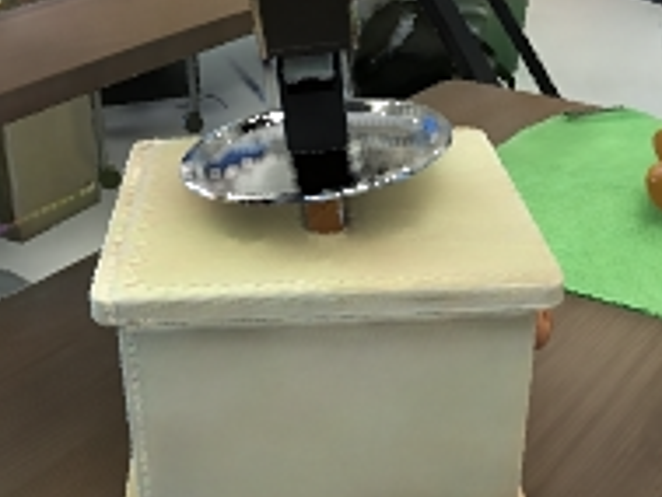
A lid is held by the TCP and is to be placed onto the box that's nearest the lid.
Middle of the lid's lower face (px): [316, 153]
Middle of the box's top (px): [317, 198]
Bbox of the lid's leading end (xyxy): [199, 112, 435, 202]
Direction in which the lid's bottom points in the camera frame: [0.17, 0.88, 0.44]
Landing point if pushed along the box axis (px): [317, 197]
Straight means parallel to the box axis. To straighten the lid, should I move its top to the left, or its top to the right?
Top to the right
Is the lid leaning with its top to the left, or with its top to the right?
Top to the left
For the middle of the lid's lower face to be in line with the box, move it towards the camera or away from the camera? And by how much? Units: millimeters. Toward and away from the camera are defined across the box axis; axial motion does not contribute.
Hard to tell from this view: somewhere between 5 mm towards and 9 mm away. A closer look or another angle would help.
